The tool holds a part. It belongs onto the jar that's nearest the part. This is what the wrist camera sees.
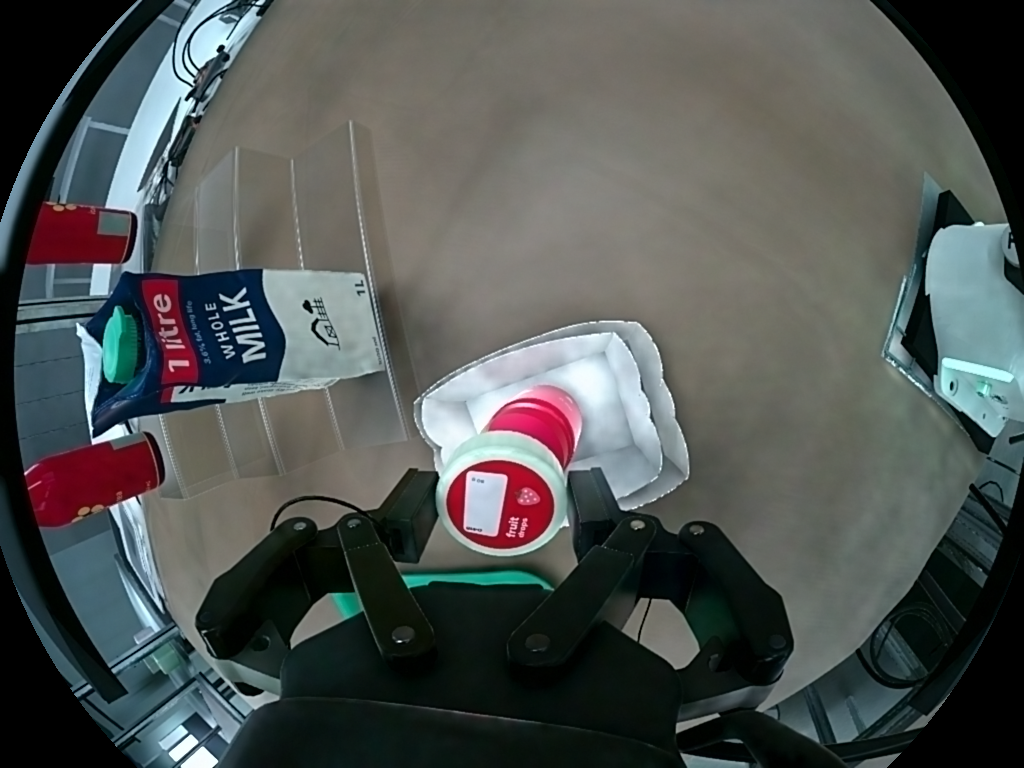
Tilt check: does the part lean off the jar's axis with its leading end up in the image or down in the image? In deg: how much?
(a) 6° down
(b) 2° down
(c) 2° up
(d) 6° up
d

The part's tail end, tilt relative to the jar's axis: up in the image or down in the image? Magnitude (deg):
Down, 6°

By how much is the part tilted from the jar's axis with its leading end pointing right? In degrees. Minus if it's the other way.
-12

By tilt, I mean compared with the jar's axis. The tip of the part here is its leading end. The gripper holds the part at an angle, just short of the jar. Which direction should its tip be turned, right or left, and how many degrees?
Right, 12 degrees

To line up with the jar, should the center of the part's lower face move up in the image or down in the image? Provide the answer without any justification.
Up

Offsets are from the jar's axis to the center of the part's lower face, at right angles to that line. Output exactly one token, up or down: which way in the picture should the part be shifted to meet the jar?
up

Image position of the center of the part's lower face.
[503, 486]

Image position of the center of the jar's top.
[517, 458]

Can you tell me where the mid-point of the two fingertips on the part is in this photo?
[504, 482]

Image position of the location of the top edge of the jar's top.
[518, 412]

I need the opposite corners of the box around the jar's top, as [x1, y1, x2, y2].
[474, 413, 564, 499]

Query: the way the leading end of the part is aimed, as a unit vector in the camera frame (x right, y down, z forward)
[0.04, -0.25, 0.97]

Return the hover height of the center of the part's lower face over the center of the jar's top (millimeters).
26.2 mm

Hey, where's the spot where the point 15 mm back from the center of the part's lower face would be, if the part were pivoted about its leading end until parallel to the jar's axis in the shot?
[493, 501]

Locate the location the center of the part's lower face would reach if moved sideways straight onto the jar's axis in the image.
[503, 477]

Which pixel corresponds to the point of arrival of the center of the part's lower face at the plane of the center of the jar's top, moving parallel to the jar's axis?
[517, 466]
